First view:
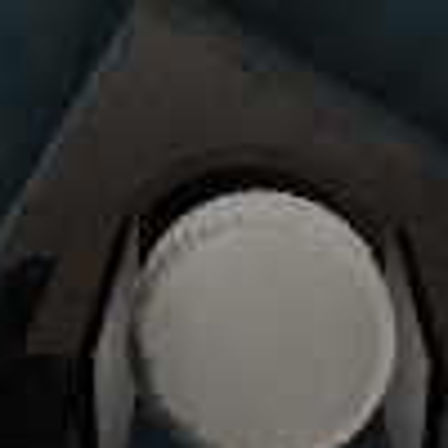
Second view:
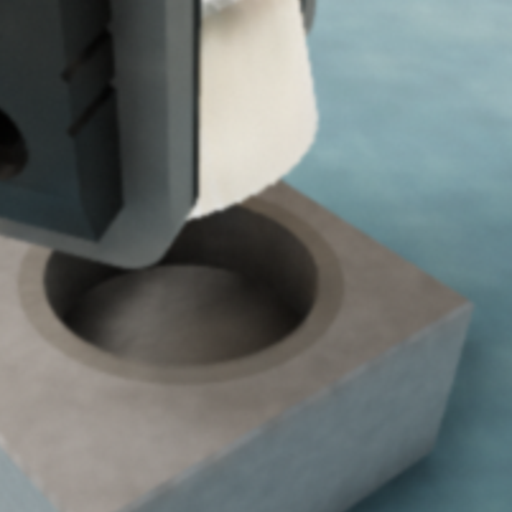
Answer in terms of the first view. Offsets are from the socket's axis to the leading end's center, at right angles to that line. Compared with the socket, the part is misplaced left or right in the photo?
Right

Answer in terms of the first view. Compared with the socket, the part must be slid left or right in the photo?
Left

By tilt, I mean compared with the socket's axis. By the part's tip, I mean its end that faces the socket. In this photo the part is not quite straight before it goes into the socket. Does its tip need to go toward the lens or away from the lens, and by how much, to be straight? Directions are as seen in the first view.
Toward the lens, 13.3°

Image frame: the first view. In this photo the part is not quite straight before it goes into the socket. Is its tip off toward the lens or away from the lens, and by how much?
Away from the lens, 13.3°

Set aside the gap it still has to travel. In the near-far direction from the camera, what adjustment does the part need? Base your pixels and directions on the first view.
Move it farther from the camera.

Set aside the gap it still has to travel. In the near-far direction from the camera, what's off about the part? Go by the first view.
It's too near the camera.

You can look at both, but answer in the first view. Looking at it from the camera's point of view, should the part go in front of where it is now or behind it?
behind
